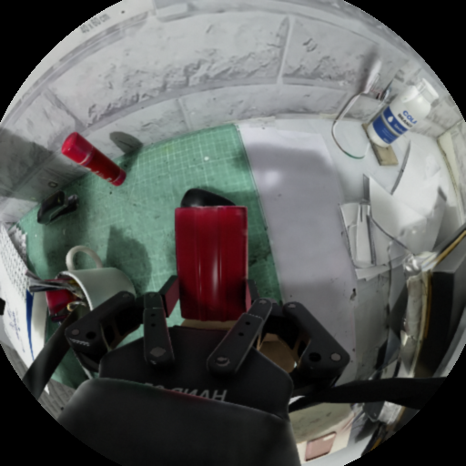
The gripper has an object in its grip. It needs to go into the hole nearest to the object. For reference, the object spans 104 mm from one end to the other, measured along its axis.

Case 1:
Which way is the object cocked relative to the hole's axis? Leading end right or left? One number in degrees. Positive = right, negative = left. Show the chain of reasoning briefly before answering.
Leading end at (213, 320)
50 mm back along its center line: (211, 270)
If it were straight, that would be at (210, 268)
The difference has a component of 0.8 px right
At about 1.14 px/mm, that's 0.8 / 1.14 = 0.7 mm
Its back end leans asin(0.7 / 50) = 1° that way, so its leading end points left
=> -1
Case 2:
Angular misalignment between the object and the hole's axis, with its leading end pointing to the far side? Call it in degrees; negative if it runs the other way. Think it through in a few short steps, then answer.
If it were straight, the object would be seen about 68° from end-on
It's seen about 59° from end-on
Its back end leans 68 - 59 = 9° to the near side, so its leading end points to the far side
=> +9
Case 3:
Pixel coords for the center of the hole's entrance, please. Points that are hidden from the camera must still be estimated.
(229, 329)
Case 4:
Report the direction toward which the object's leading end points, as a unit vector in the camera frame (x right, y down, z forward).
[0.01, 1.00, 0.05]
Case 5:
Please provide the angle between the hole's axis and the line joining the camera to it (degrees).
65°
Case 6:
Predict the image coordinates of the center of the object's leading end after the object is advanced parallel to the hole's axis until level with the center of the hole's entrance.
(214, 328)
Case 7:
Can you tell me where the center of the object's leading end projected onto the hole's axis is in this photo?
(228, 321)
